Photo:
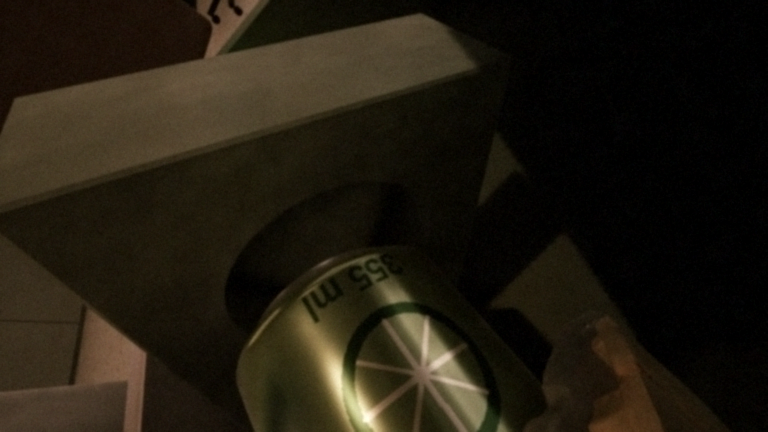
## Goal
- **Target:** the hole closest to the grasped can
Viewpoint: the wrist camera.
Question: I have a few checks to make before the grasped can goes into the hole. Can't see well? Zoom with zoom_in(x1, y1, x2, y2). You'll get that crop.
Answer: zoom_in(110, 22, 520, 432)
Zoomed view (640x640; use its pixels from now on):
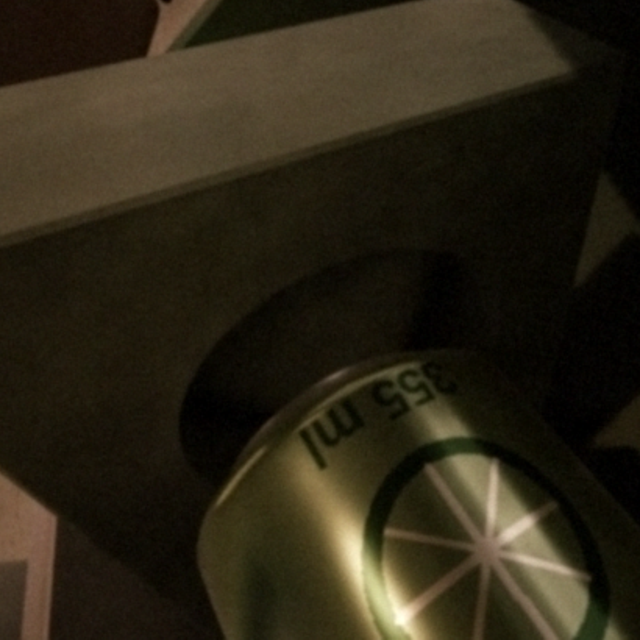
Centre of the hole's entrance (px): (360, 387)
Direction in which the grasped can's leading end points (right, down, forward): [-0.56, -0.65, 0.51]
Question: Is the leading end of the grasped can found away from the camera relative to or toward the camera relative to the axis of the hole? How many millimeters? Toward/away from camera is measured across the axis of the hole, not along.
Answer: Away, 5.6 mm
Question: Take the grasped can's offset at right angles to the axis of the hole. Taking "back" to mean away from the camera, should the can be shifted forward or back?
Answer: forward
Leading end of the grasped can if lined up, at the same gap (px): (369, 404)
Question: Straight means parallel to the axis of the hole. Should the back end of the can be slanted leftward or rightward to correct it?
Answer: It should be slanted leftward.
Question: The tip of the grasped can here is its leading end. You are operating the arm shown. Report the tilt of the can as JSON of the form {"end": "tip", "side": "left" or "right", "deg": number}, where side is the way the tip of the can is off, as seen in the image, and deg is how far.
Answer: {"end": "tip", "side": "left", "deg": 4}
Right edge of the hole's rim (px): (499, 309)
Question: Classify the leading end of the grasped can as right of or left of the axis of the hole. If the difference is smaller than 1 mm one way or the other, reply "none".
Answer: Left
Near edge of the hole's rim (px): (306, 275)
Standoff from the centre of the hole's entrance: 4.5 mm
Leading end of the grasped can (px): (344, 435)
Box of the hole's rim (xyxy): [179, 248, 499, 496]
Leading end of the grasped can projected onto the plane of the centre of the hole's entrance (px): (336, 418)
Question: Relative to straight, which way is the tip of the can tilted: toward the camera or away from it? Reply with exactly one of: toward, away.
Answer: toward
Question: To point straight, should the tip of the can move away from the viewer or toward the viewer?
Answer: away
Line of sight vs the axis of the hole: 56°
